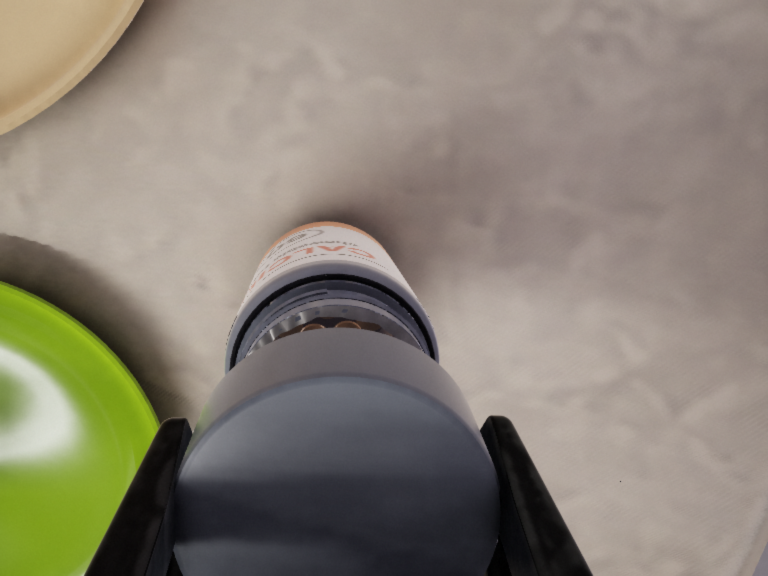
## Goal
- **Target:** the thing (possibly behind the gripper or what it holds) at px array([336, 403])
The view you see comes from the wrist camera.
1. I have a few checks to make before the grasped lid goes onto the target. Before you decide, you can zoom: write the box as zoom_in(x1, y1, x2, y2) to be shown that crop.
zoom_in(140, 156, 560, 576)
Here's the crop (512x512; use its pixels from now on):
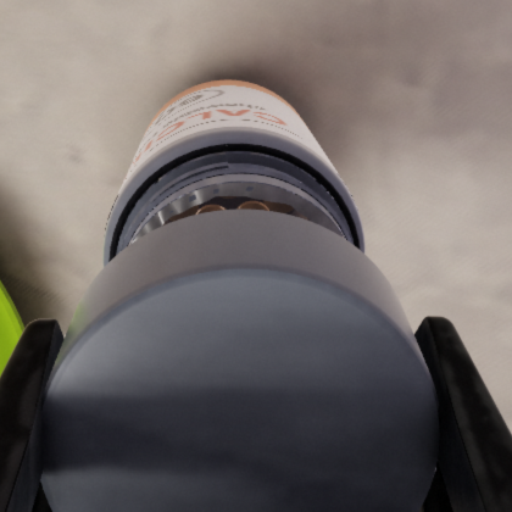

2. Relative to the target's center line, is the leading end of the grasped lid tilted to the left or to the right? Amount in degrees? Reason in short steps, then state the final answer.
Leading end at (241, 372)
10 mm back along its center line: (241, 414)
If it were straight, that would be at (243, 408)
The difference has a component of 2.6 px to the left
At about 7.8 px/mm, that's 2.6 / 7.8 = 0.3 mm
Its tail end leans asin(0.3 / 10) = 2° that way, so its leading end points to the right
Answer: 2° right

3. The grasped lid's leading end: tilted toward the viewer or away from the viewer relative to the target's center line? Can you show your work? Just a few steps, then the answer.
Leading end at (241, 372)
10 mm back along its center line: (241, 414)
If it were straight, that would be at (243, 408)
The difference has a component of 5.5 px away from the viewer
At about 7.06 px/mm, that's 5.5 / 7.06 = 0.8 mm
Its tail end leans asin(0.8 / 10) = 5° that way, so its leading end points toward the viewer
Answer: Toward

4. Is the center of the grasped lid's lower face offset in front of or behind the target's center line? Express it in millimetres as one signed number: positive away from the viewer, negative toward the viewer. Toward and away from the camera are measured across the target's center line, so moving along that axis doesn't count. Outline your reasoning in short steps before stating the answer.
Leading end at (241, 372), target at (240, 301)
Gap along the axis ≈ 21.3 mm
Pushed straight on, it lands at (236, 312)
Its miss has a component of 11.3 px away from the viewer
Scale that way ≈ 5.64 px/mm
Offset = 11.3 / 5.64 = 2.0 mm
Answer: 2.0
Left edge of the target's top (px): (115, 313)
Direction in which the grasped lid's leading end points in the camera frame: [-0.07, -0.29, 0.95]
